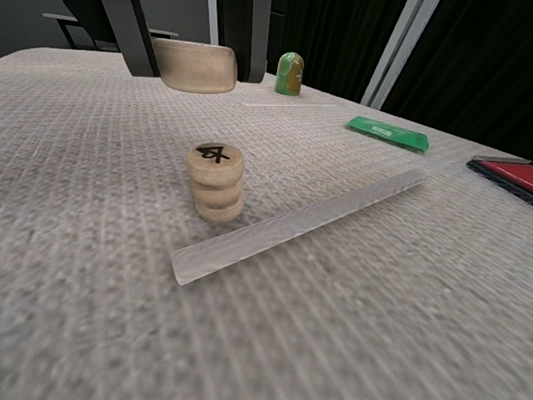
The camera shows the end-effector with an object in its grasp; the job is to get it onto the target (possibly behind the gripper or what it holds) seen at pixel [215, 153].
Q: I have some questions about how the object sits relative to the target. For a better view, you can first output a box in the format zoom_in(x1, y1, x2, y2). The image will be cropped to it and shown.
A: zoom_in(140, 20, 330, 210)
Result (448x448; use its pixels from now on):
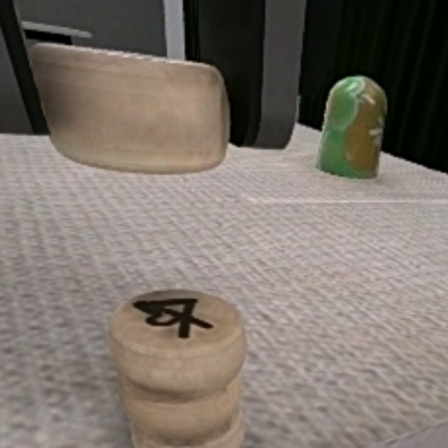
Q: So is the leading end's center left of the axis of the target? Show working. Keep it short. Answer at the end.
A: Leading end at (145, 158), target at (178, 314)
Gap along the axis ≈ 22.9 mm
Pushed straight on, it lands at (164, 301)
Its miss has a component of 12.4 px left
Scale that way ≈ 5.59 px/mm
Offset = 12.4 / 5.59 = 2.2 mm
Answer: Yes
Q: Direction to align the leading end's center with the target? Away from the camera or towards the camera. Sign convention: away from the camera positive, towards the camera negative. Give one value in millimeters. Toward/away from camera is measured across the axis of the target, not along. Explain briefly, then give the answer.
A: Leading end at (145, 158), target at (178, 314)
Gap along the axis ≈ 22.9 mm
Pushed straight on, it lands at (164, 301)
Its miss has a component of 13.5 px away from the camera
Scale that way ≈ 2.6 px/mm
Offset = 13.5 / 2.6 = 5.2 mm
Answer: -5.2
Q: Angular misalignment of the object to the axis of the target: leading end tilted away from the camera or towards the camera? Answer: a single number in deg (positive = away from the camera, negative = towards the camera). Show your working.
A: If it were straight, the object would be seen about 79° from end-on
It's seen about 80° from end-on
Its rear end leans 80 - 79 = 1° away from the camera, so its leading end points towards the camera
Answer: -1
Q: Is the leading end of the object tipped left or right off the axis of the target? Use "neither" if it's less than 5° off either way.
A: neither
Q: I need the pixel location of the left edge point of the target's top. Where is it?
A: (108, 316)
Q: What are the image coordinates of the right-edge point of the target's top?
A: (241, 312)
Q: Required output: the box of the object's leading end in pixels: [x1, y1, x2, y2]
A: [55, 142, 225, 177]
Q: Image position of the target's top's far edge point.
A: (174, 286)
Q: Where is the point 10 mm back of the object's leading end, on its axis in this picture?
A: (132, 67)
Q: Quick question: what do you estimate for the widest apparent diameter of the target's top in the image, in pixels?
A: 133
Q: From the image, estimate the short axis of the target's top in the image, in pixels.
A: 64
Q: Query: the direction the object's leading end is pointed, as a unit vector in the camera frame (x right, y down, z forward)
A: [-0.10, 0.72, 0.68]
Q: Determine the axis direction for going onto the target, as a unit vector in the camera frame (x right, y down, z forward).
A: [-0.12, 0.72, 0.69]
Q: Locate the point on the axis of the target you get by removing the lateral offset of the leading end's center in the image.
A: (162, 167)
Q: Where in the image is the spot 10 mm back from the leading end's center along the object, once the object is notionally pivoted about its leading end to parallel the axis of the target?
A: (133, 67)
